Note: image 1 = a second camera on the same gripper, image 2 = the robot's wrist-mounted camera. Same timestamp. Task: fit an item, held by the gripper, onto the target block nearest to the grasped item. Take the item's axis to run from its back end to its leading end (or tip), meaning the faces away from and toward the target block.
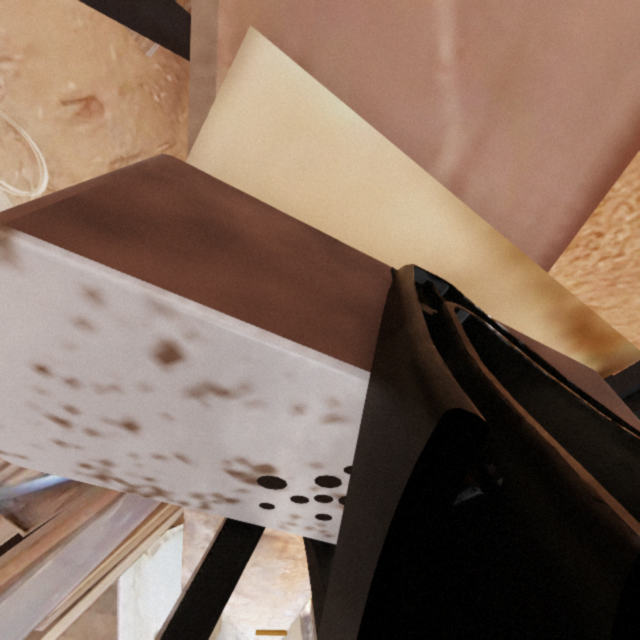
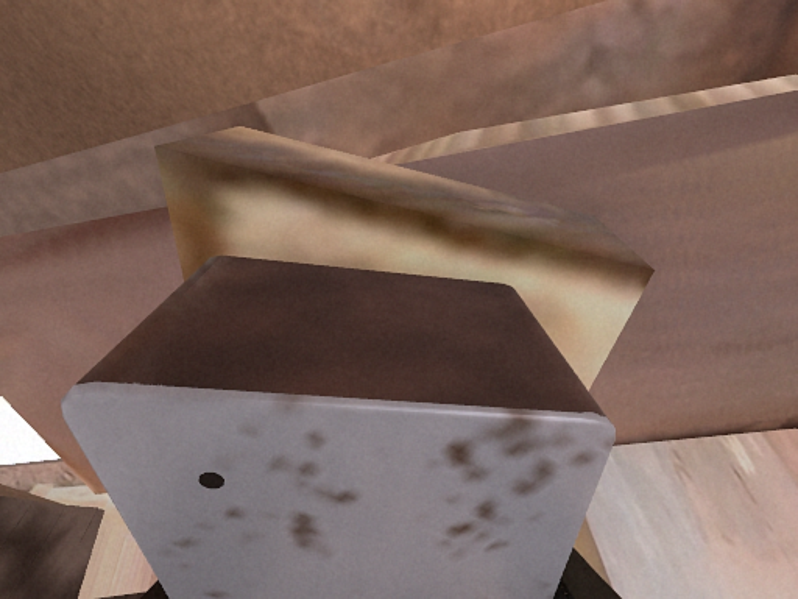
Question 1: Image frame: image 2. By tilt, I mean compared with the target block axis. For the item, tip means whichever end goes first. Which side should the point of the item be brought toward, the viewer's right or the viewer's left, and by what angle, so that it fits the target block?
The viewer's right, 7°

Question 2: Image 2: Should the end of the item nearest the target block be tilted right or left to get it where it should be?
right

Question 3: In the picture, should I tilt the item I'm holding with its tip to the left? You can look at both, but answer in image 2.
No

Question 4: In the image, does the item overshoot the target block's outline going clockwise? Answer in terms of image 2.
No.

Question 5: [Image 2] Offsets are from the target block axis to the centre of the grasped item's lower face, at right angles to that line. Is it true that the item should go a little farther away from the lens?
No

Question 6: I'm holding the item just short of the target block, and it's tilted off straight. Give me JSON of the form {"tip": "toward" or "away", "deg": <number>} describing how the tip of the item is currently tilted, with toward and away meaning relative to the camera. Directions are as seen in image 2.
{"tip": "away", "deg": 4}

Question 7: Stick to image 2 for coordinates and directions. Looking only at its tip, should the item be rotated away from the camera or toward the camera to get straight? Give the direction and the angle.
Toward the camera, 4°

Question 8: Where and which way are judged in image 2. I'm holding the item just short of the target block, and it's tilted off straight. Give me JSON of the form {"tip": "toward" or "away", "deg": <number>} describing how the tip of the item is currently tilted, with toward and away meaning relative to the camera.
{"tip": "away", "deg": 4}
